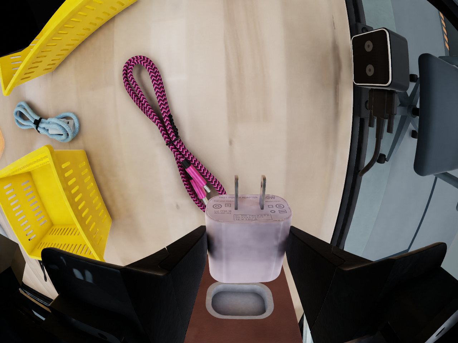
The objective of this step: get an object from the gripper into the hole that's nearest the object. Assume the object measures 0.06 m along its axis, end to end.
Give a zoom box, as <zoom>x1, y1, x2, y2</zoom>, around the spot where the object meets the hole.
<zoom>110, 103, 350, 343</zoom>
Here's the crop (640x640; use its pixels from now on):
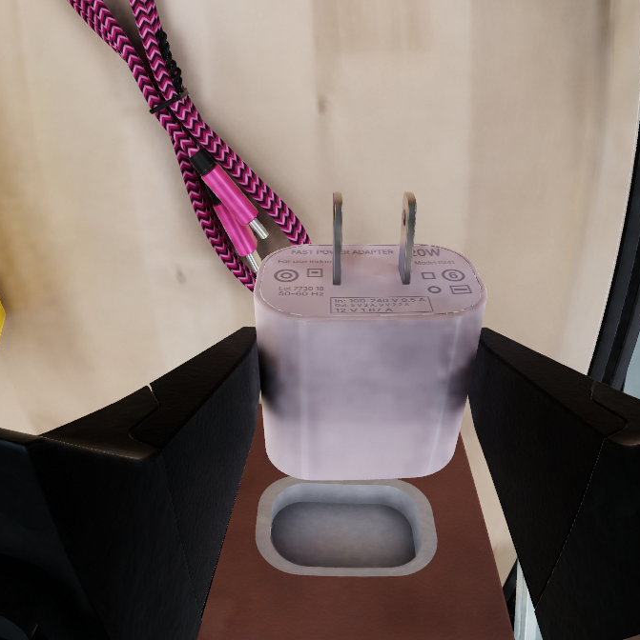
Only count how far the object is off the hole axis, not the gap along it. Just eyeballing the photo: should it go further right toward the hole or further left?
It should go further right.
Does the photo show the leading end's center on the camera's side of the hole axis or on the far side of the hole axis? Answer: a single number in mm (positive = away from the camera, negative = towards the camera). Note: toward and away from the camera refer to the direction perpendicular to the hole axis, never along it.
-12.3
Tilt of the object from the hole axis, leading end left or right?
right
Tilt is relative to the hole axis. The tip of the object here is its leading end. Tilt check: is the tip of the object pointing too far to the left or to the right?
right
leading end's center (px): (360, 434)
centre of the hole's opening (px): (347, 524)
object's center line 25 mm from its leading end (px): (366, 352)
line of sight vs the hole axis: 33.6 degrees
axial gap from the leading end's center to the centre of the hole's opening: 57.3 mm
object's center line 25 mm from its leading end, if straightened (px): (375, 352)
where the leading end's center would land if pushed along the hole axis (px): (334, 553)
